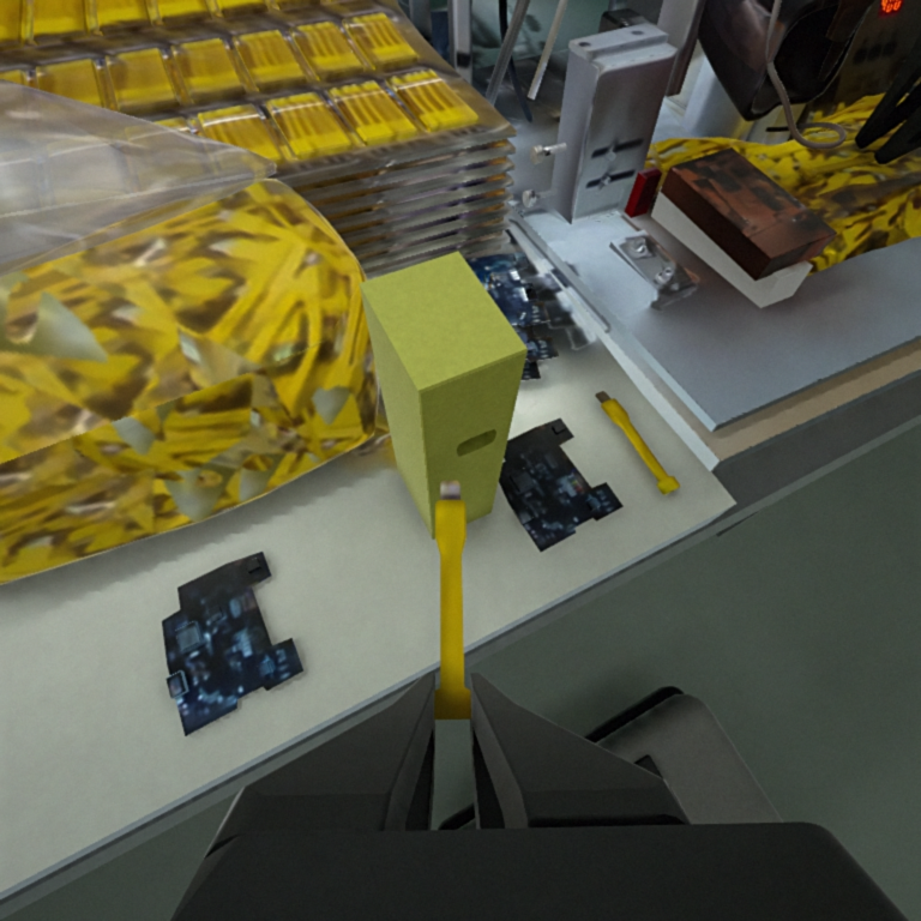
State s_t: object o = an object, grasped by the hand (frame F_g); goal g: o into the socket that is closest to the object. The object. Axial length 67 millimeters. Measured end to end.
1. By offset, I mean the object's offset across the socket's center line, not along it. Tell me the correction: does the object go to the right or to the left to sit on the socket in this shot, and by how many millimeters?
To the right, 13.8 millimeters
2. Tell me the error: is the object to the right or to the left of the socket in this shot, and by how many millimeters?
To the left, 13.8 millimeters
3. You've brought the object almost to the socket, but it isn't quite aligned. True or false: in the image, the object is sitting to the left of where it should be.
True
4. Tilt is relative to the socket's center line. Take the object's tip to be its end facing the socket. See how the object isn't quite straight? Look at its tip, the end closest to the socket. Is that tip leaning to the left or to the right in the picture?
Right
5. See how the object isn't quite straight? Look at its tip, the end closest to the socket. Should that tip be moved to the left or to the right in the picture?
Left
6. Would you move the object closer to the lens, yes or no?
No
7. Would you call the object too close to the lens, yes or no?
Yes
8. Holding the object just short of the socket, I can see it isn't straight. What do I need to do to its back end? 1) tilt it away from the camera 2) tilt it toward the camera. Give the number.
1
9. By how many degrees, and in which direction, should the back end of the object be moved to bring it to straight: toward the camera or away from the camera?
6°, away from the camera
